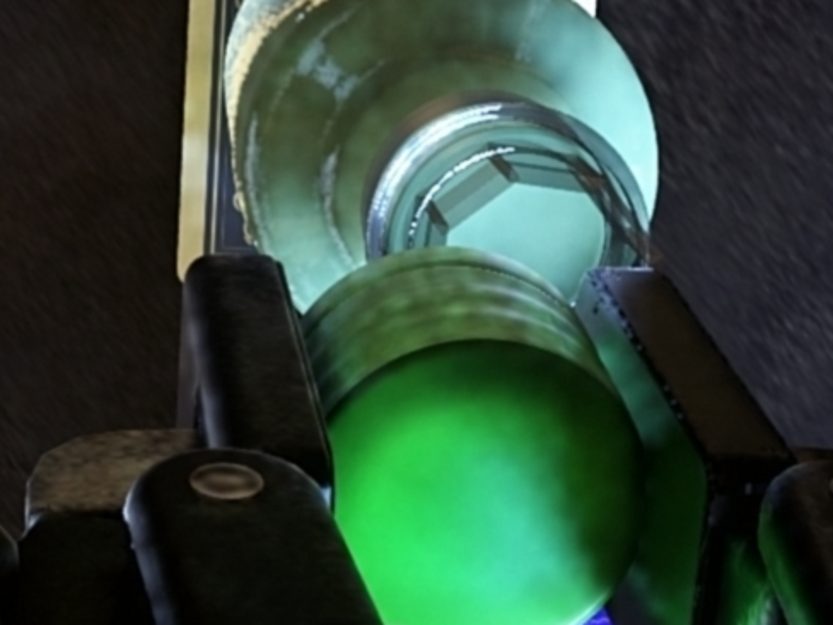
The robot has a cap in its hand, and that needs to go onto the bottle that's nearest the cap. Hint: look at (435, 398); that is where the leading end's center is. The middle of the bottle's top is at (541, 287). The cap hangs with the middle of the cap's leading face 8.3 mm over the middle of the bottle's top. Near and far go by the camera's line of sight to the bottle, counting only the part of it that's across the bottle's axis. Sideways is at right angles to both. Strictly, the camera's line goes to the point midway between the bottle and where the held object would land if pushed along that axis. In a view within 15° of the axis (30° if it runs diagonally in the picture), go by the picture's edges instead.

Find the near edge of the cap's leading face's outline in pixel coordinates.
(355, 266)
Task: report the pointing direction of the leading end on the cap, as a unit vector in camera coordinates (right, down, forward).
[-0.05, -0.25, 0.97]
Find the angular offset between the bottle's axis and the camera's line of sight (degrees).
15°
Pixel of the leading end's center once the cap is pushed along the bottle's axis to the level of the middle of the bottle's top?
(424, 371)
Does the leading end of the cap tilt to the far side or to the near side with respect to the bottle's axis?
near side
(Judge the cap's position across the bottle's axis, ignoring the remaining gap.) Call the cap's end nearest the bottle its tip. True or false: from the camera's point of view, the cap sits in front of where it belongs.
False
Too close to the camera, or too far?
Too far.
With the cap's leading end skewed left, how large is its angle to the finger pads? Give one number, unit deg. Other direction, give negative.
-1
